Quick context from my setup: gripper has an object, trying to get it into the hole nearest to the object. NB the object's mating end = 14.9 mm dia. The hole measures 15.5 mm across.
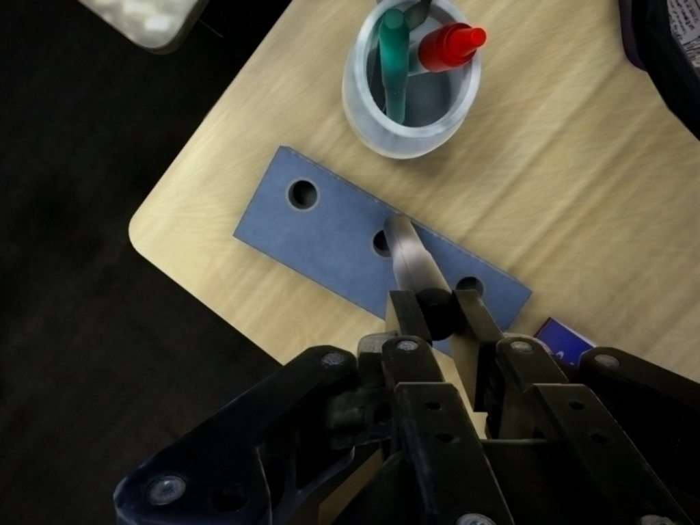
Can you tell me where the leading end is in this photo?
(397, 227)
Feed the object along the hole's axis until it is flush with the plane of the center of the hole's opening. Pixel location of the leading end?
(396, 225)
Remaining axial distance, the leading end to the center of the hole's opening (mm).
Hard to tell when looking along the axis: probably 0 to 15 mm. A look from the side would help.
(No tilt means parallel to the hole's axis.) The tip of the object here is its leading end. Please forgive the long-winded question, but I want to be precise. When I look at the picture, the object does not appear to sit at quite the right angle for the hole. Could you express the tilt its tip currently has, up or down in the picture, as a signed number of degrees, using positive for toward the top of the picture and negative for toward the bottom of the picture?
+6.6°
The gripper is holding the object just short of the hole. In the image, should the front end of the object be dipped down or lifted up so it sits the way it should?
down
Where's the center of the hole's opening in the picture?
(387, 243)
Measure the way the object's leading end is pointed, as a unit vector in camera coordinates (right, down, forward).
[-0.02, -0.31, 0.95]
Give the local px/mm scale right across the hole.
1.8
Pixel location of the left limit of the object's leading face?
(382, 227)
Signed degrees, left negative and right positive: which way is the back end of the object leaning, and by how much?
+2.7°
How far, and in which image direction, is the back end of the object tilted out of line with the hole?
2.7° to the right
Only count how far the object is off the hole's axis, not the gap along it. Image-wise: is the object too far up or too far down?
Too far up
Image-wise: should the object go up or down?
Down
